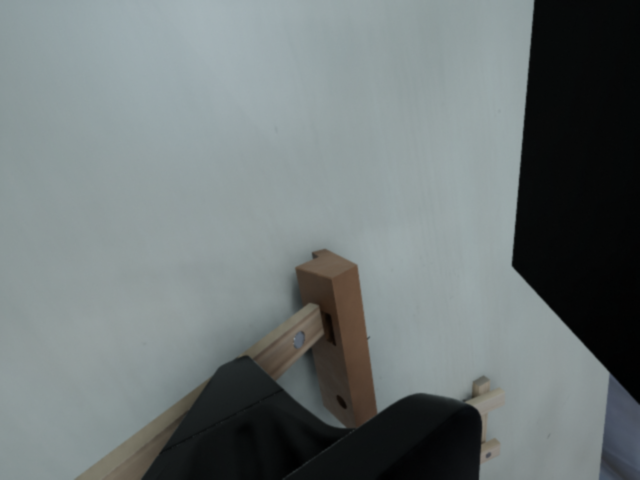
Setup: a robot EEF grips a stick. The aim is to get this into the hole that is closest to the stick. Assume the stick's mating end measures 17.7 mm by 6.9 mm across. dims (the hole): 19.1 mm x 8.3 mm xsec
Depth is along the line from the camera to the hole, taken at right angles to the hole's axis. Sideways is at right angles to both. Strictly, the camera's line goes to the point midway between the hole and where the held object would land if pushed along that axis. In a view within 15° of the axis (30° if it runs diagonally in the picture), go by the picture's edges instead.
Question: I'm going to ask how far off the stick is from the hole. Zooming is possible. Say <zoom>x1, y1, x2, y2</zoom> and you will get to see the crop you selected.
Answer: <zoom>220, 230, 350, 360</zoom>
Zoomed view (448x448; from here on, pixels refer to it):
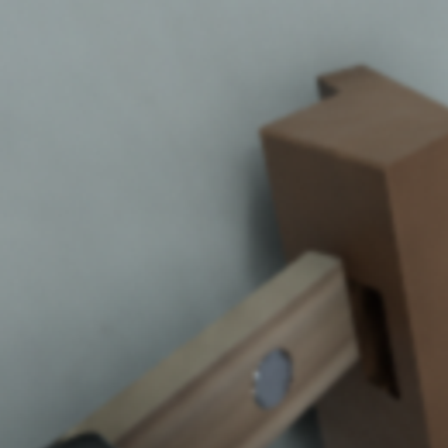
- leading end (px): (334, 303)
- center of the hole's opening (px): (372, 338)
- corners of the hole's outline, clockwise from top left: (345, 275), (381, 292), (400, 401), (364, 379)
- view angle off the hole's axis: 60.7°
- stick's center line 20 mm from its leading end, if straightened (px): (230, 371)
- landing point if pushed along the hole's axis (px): (341, 298)
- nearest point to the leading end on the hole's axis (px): (365, 343)
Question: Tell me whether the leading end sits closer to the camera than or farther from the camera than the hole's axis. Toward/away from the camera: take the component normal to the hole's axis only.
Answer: farther
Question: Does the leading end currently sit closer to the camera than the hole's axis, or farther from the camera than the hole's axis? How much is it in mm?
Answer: 2 mm farther
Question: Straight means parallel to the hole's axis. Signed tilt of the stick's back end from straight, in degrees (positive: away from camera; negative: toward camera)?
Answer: -8.7°
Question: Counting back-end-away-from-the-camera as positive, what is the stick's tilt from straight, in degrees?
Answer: -8.7 degrees
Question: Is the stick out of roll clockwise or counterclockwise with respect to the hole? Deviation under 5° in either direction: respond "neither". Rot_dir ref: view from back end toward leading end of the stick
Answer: neither
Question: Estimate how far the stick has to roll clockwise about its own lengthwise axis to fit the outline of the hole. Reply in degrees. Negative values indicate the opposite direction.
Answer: 0.7
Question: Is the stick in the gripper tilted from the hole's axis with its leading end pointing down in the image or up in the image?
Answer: up
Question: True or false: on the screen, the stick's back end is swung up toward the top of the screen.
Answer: False
